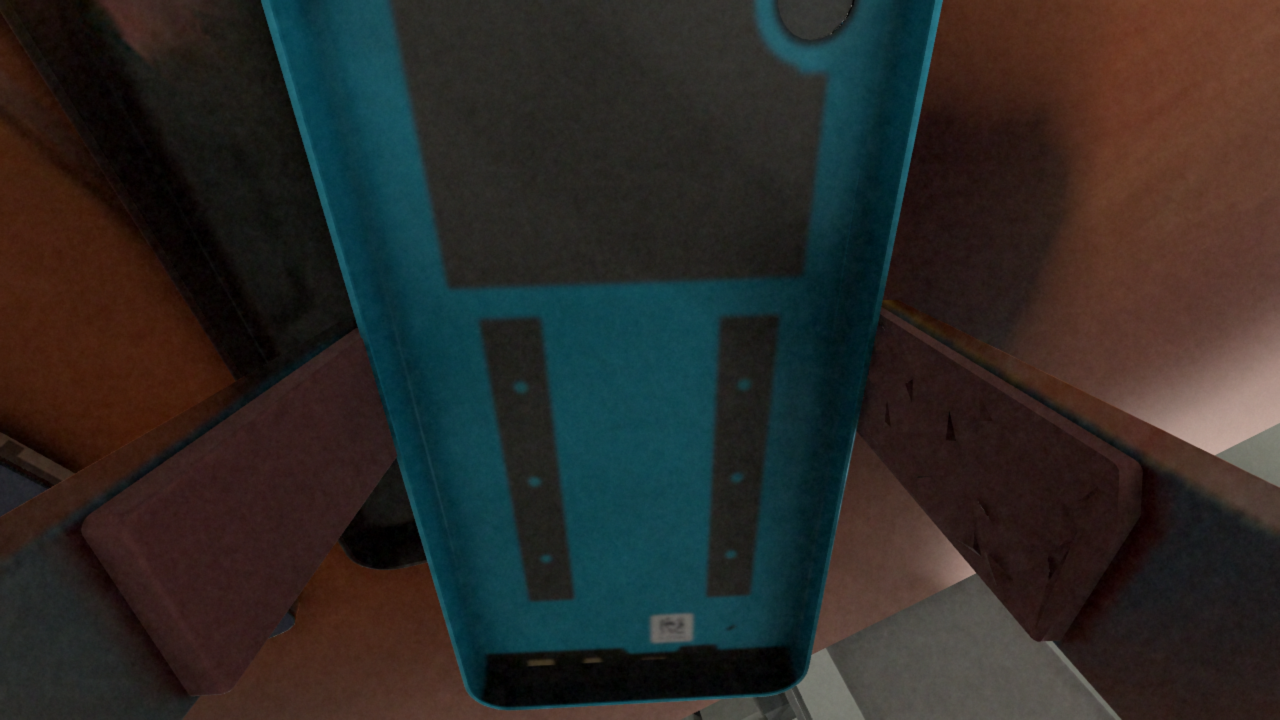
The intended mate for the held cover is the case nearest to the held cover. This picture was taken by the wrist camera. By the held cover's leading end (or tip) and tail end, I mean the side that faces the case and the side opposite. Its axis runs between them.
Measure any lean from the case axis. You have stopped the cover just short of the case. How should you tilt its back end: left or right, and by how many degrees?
Right, 13°
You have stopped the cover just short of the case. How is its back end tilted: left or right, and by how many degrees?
Left, 13°
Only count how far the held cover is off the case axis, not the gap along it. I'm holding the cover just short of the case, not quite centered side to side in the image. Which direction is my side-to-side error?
Rightward.
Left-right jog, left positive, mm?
32 mm
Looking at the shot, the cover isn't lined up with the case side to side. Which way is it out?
Right
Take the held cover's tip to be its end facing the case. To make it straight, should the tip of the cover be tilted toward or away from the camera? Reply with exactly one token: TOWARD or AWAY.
TOWARD
